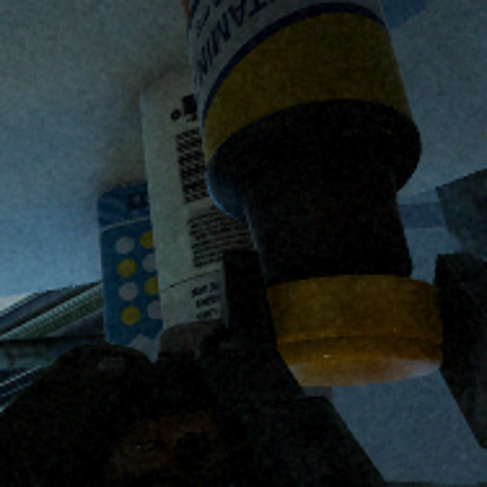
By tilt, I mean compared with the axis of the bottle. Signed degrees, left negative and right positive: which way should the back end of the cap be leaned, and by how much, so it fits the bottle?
+7°
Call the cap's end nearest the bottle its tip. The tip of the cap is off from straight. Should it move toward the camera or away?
away
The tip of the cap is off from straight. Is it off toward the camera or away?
toward
